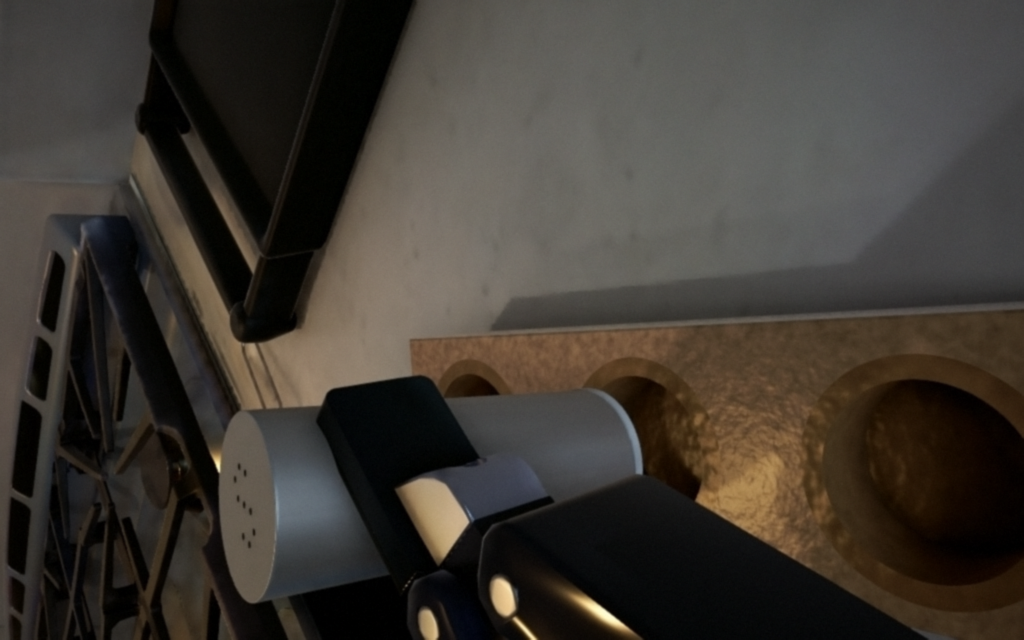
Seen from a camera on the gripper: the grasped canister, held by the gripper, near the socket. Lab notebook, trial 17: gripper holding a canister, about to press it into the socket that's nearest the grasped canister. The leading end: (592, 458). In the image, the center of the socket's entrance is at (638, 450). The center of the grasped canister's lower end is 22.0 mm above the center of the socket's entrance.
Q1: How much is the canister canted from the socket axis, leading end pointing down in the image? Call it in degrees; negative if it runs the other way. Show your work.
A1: Leading end at (592, 458)
50 mm back along its center line: (400, 485)
If it were straight, that would be at (413, 509)
The difference has a component of 27.6 px up in the image
At about 5.33 px/mm, that's 27.6 / 5.33 = 5.2 mm
Its back end leans asin(5.2 / 50) = 6° that way, so its leading end points down in the image
Answer: 6
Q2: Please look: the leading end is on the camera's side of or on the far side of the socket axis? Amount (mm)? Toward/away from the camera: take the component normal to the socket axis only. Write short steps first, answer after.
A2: Leading end at (592, 458), socket at (638, 450)
Gap along the axis ≈ 22.0 mm
Pushed straight in, it lands at (650, 441)
Its miss has a component of 13.9 px towards the camera
Scale that way ≈ 3.01 px/mm
Offset = 13.9 / 3.01 = 4.6 mm
Answer: 4.6 mm to the camera's side
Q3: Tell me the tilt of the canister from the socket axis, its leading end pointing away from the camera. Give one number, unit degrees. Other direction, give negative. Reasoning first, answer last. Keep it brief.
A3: Leading end at (592, 458)
50 mm back along its center line: (400, 485)
If it were straight, that would be at (413, 509)
The difference has a component of 8.1 px away from the camera
At about 2.79 px/mm, that's 8.1 / 2.79 = 2.9 mm
Its back end leans asin(2.9 / 50) = 3° that way, so its leading end points towards the camera
Answer: -3
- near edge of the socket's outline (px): (698, 433)
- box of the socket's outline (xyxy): [583, 375, 702, 526]
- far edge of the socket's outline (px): (587, 465)
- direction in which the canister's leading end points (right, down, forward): [0.80, 0.01, 0.60]
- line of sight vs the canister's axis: 48°
